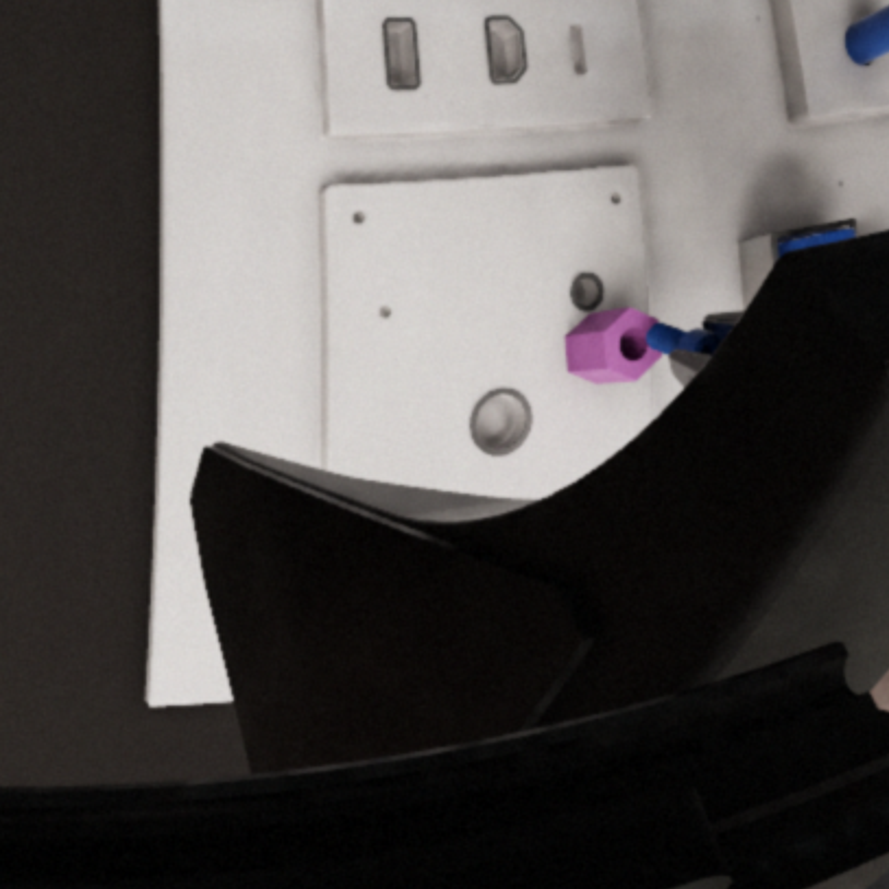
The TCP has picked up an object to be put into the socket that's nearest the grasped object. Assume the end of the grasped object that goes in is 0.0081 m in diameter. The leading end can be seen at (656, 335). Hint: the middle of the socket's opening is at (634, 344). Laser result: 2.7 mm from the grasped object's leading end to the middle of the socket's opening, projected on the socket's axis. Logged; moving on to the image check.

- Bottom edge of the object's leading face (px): (654, 348)
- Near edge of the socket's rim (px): (619, 345)
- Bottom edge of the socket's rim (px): (634, 361)
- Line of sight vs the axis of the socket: 32°
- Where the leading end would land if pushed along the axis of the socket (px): (651, 336)
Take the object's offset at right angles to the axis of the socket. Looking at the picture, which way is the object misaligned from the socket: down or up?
Up
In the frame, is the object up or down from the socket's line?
It's up from the line in the frame.
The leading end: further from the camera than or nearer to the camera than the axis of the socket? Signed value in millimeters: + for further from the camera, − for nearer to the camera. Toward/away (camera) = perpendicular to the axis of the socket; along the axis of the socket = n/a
6.4
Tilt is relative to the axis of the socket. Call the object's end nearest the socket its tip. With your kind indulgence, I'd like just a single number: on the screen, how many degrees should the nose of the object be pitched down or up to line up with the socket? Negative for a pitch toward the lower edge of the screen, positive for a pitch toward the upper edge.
-16°
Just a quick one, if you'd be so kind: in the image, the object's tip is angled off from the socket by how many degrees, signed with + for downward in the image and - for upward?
-16°
